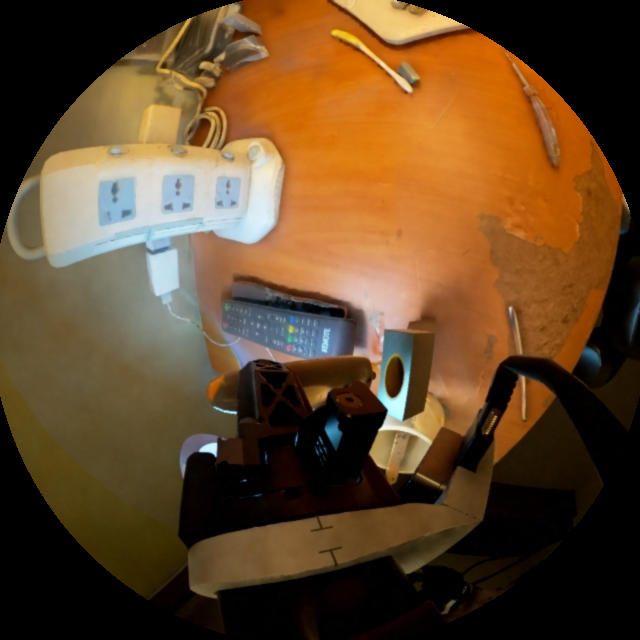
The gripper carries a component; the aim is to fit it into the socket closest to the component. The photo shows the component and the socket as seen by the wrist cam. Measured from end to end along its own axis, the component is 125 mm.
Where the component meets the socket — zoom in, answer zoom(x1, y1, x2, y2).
zoom(200, 270, 460, 530)
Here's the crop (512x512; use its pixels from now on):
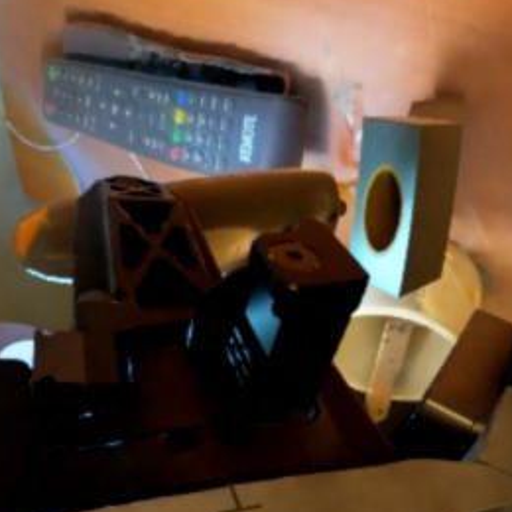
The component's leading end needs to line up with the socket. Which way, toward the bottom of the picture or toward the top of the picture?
down
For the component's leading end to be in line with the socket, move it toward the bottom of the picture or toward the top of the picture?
down
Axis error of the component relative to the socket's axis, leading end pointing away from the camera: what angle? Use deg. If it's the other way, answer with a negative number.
0
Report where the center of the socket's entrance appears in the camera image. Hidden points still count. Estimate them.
(382, 212)
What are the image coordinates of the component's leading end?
(341, 207)
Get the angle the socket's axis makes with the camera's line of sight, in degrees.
42°
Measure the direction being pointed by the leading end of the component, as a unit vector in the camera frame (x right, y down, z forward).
[0.86, 0.02, 0.51]
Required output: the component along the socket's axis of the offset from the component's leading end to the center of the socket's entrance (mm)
24.7 mm
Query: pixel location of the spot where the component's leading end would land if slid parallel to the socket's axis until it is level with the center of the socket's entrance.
(380, 199)
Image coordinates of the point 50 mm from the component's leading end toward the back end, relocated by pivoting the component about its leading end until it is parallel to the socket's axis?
(237, 225)
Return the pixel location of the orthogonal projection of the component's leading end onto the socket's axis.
(343, 221)
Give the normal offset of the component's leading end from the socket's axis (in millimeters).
5.8 mm
